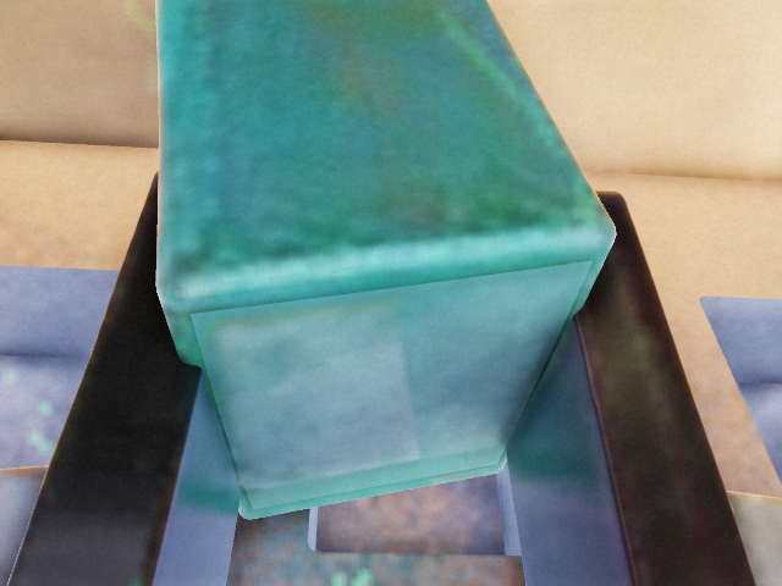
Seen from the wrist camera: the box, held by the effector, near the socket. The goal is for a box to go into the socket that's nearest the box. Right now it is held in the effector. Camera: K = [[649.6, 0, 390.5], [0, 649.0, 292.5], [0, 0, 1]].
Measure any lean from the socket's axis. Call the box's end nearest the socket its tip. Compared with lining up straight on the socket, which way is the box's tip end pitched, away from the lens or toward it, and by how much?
Away from the lens, 4°

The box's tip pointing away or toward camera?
away

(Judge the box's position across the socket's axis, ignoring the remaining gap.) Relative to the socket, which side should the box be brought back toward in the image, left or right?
Right

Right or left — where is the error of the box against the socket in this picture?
Left

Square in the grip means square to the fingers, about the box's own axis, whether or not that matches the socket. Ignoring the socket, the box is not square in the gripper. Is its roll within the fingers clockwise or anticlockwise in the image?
Anticlockwise

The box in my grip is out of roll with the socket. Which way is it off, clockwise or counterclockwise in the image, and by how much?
Counterclockwise, by 12°.
